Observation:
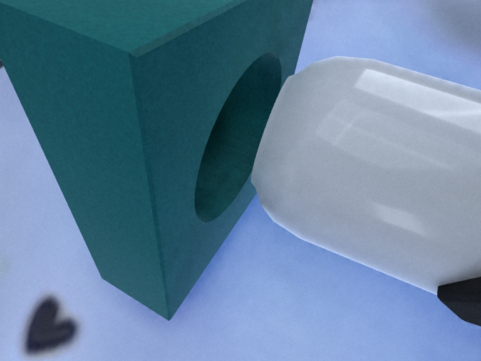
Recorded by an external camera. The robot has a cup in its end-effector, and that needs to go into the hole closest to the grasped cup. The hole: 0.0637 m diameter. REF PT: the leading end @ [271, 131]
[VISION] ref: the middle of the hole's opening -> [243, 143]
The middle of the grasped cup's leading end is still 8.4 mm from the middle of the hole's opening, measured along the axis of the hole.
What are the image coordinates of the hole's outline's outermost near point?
[210, 133]

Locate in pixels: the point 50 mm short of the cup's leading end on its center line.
[416, 182]

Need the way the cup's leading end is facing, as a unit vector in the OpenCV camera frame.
[-0.92, -0.35, 0.14]

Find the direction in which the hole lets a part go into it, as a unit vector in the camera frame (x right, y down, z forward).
[-0.88, -0.41, 0.25]

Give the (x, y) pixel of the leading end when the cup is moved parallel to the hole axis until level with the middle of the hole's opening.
[249, 122]

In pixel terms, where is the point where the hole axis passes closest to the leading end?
[264, 152]

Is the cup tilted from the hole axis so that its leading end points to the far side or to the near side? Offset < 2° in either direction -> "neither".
near side

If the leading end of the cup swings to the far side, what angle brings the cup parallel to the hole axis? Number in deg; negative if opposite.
7

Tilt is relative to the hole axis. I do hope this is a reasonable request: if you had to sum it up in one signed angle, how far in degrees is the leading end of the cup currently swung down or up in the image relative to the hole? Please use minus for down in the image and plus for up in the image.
-3°

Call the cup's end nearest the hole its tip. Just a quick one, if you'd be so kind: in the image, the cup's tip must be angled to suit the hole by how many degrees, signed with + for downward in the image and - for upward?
-3°
